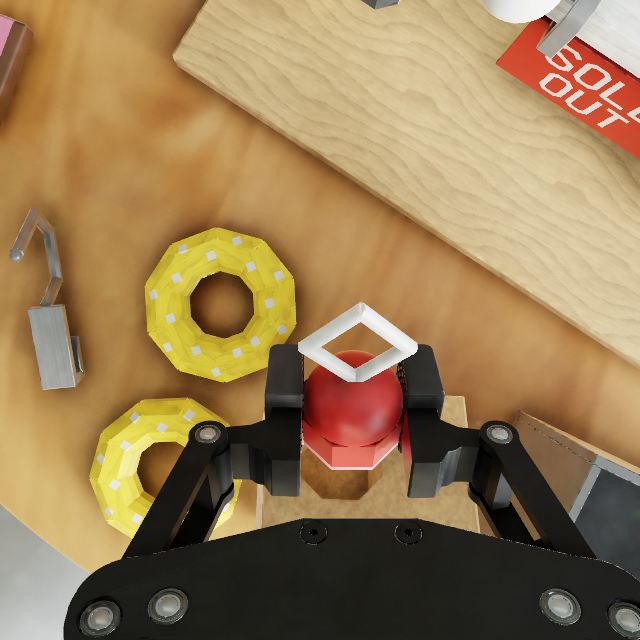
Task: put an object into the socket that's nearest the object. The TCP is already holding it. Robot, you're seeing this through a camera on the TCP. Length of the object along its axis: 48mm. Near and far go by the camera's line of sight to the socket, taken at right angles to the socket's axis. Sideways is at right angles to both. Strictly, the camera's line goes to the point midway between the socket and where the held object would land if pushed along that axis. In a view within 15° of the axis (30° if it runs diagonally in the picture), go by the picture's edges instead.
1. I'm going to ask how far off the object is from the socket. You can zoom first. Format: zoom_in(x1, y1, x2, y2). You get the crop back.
zoom_in(230, 280, 530, 580)
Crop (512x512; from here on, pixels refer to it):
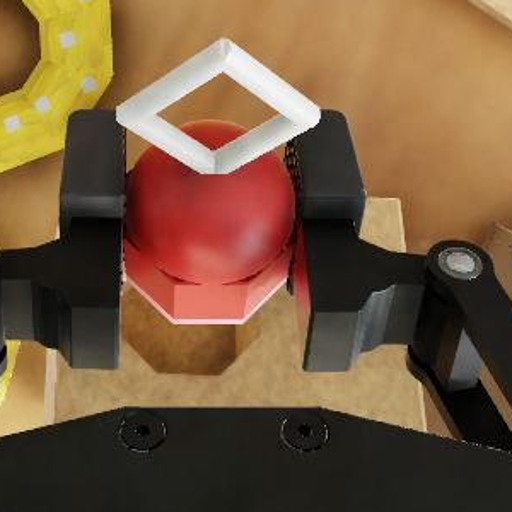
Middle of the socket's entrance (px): (186, 302)
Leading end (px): (205, 249)
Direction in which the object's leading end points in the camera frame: [0.00, 0.56, 0.83]

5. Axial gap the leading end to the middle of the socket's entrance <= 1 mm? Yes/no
No
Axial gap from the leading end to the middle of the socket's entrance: 25.2 mm
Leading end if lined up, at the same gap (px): (215, 234)
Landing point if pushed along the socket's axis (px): (178, 315)

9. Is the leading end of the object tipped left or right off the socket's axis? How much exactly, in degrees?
Right, 7.5°

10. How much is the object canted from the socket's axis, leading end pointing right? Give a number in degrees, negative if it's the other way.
+7.5

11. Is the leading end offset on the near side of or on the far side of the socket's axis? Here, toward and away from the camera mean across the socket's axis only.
Near side
